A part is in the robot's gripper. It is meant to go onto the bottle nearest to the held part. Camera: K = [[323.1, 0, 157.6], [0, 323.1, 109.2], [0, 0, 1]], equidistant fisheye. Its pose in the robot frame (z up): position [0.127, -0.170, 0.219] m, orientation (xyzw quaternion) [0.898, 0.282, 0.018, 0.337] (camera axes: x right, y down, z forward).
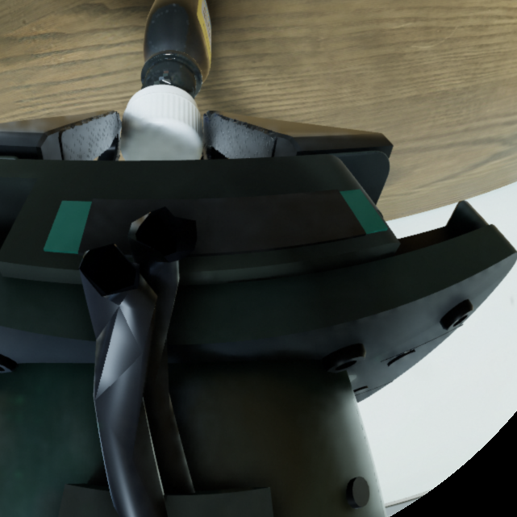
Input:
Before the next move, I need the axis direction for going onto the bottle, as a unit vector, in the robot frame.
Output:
[0.00, 0.00, -1.00]
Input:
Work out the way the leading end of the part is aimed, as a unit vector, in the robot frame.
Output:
[-0.11, -0.07, -0.99]
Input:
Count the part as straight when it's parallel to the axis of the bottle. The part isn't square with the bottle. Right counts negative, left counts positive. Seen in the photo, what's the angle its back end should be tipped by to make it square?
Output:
7°
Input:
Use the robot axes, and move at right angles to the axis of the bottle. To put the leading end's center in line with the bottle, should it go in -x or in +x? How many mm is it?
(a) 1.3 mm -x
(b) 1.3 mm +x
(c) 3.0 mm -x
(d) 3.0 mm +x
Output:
b
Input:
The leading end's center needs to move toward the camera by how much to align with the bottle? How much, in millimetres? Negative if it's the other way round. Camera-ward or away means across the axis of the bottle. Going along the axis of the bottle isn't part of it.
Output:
-2.4
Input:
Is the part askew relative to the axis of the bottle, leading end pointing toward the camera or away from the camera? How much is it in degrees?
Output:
Away, 1°
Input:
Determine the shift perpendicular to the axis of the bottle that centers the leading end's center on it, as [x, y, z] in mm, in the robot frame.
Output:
[1.3, -2.1, 0.0]
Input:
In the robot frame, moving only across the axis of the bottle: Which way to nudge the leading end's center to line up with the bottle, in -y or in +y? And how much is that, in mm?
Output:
-y, 2.1 mm
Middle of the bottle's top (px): [166, 98]
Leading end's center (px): [162, 113]
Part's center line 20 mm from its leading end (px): [161, 149]
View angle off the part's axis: 39°
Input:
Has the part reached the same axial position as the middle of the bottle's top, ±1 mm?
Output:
No
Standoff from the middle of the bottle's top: 13.4 mm
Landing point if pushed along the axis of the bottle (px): [166, 94]
